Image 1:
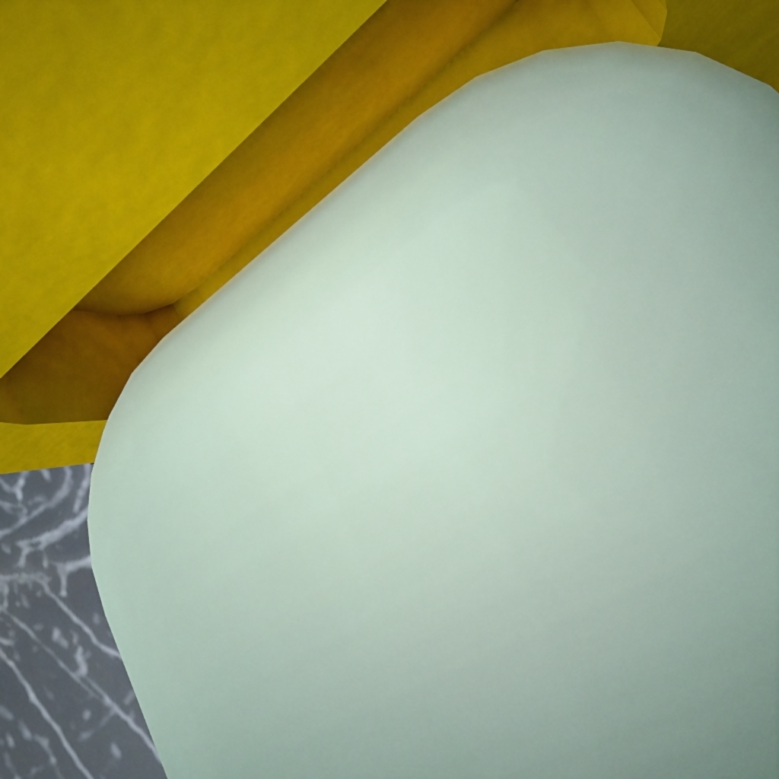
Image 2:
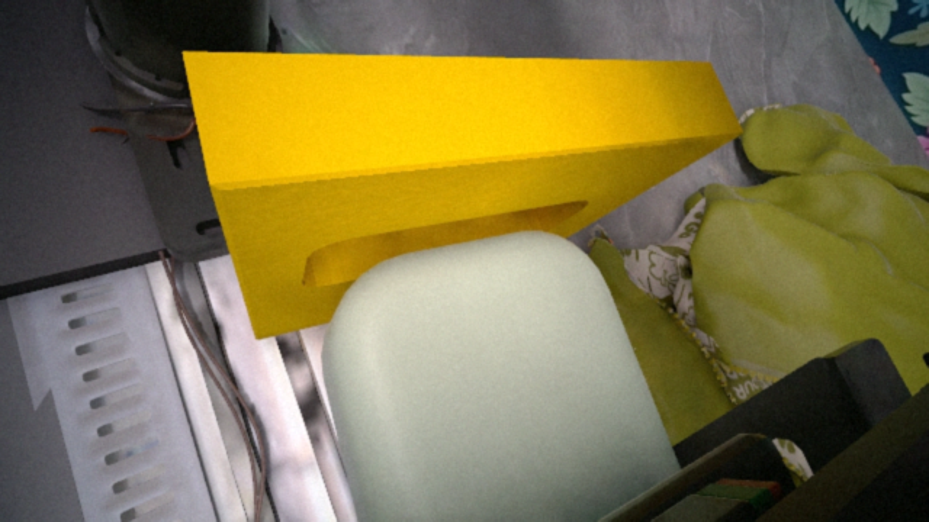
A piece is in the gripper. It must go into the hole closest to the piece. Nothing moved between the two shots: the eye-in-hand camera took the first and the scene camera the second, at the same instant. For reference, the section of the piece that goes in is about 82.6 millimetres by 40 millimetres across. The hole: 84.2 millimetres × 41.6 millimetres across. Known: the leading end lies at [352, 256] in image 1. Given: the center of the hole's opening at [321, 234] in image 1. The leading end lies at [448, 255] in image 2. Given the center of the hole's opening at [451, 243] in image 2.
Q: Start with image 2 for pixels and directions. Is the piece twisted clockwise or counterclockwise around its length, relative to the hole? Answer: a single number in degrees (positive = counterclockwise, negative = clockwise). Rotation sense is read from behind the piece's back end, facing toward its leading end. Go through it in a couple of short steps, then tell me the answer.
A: Across its leading end, its midline runs from [366, 272] to [517, 241]
Matched to the hole, that would run from [366, 272] to [517, 241]
So it's rolled about 0°
Final answer: 0

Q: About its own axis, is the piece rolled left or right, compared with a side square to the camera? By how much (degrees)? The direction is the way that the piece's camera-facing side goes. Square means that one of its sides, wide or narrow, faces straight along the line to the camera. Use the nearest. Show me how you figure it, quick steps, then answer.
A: Across its leading end, its midline runs from [366, 272] to [517, 241]
Square to the camera, that would run from [367, 281] to [528, 230]
So it's rolled about 25° right
Final answer: right, 25°

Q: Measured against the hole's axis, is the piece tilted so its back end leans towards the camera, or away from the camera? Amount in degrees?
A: towards, 1°

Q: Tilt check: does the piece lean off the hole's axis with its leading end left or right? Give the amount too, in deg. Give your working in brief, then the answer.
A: Leading end at [448, 255]
50 mm back along its center line: [501, 420]
If it were straight, that would be at [499, 420]
The difference has a component of 1.7 px right
At about 3.54 px/mm, that's 1.7 / 3.54 = 0.5 mm
Its back end leans asin(0.5 / 50) = 1° that way, so its leading end points left
Final answer: left, 1°

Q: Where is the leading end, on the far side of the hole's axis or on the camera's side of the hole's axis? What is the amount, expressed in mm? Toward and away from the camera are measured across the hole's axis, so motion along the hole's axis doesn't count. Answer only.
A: far side, 4.3 mm

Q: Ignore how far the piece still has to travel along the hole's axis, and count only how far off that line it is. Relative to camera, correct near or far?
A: Near
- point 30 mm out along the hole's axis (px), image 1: [450, 464]
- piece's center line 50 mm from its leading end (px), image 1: [571, 652]
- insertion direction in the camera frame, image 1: [-0.47, -0.85, 0.23]
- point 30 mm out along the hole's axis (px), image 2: [481, 341]
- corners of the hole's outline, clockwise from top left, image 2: [309, 245], [601, 196], [530, 243], [300, 291]
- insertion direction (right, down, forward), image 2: [-0.30, -0.94, 0.19]
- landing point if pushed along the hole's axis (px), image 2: [446, 248]
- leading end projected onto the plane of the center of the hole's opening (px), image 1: [343, 241]
